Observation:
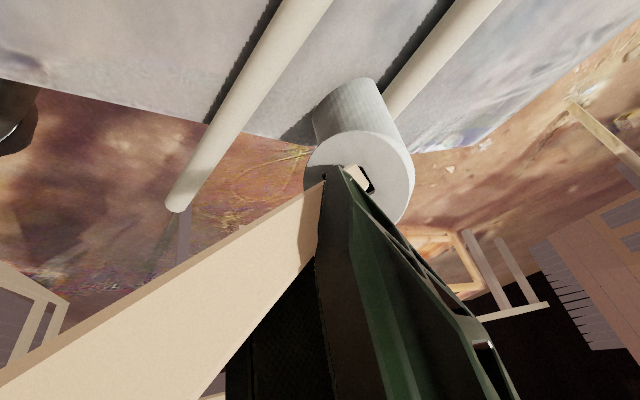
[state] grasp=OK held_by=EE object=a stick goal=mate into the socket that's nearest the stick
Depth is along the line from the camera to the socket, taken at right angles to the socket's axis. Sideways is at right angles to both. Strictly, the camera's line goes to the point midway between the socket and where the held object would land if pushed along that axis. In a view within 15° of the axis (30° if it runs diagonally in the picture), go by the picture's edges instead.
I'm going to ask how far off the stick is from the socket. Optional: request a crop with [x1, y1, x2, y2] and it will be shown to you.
[250, 110, 400, 260]
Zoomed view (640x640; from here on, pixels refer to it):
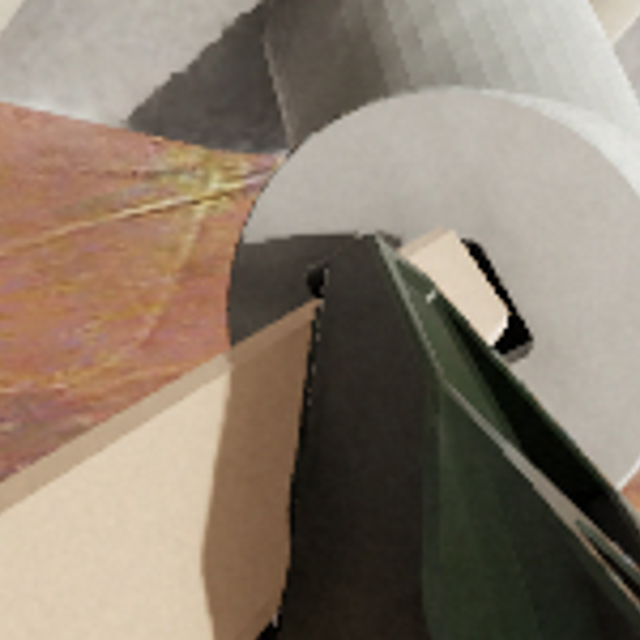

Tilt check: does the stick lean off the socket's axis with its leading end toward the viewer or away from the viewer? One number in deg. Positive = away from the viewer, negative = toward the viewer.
0

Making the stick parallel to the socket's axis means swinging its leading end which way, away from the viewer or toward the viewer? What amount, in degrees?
0°

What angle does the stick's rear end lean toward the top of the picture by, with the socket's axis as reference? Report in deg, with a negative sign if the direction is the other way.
-4

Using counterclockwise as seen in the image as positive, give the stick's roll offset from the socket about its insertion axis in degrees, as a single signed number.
4

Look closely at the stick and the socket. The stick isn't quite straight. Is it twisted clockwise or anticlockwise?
anticlockwise
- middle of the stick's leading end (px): (419, 312)
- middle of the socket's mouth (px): (436, 330)
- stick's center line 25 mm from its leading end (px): (335, 382)
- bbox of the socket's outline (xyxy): [339, 232, 539, 422]
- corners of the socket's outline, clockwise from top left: (339, 311), (473, 232), (539, 349), (401, 422)
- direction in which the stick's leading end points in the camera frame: [0.34, -0.26, 0.90]
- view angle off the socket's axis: 18°
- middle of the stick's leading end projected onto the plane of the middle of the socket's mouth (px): (426, 308)
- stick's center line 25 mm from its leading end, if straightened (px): (321, 363)
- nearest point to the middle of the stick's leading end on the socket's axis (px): (429, 334)
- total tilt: 4°
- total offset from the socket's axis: 0.23 cm
